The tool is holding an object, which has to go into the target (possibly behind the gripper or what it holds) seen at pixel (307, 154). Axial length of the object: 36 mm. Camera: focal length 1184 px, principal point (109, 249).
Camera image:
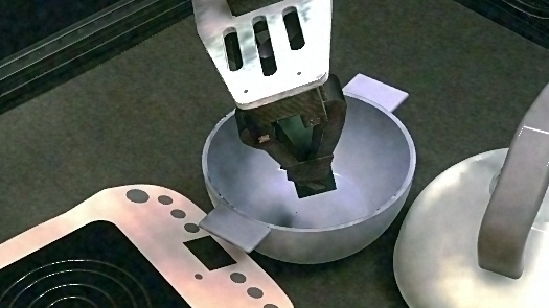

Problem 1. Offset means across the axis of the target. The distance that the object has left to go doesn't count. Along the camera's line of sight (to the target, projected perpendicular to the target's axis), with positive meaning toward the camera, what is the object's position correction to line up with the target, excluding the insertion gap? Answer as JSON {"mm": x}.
{"mm": -18.5}

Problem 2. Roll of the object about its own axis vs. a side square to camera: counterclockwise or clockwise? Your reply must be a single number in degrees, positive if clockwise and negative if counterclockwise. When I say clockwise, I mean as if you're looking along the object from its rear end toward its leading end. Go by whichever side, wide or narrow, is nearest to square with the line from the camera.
1

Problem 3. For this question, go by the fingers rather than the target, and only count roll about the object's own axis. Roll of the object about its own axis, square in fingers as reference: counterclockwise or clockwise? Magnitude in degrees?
0°

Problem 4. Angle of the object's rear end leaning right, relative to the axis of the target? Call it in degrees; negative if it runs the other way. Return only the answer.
-11

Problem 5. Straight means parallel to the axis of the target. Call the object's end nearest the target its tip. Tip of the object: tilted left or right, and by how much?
Right by 11°

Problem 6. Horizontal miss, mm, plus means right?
3.0 mm

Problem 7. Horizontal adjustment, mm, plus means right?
-3.0 mm

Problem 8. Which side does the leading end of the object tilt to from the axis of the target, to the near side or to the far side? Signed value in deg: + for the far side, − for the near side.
2

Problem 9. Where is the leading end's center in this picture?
(312, 173)

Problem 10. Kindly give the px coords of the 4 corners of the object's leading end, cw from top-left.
(289, 156), (325, 147), (337, 190), (299, 200)

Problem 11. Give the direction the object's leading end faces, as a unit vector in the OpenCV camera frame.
[0.31, 0.64, 0.70]

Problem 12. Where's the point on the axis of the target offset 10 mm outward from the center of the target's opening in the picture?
(307, 141)

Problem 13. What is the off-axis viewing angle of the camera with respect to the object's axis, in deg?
46°

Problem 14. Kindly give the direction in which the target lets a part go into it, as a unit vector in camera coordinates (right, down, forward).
[0.12, 0.68, 0.73]

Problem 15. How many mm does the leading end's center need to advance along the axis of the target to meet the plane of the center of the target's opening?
2.7 mm

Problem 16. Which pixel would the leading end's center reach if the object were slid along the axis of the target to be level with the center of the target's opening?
(312, 176)

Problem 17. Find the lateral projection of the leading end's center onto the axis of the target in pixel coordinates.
(307, 151)

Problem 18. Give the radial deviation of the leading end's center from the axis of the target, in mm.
18.7 mm
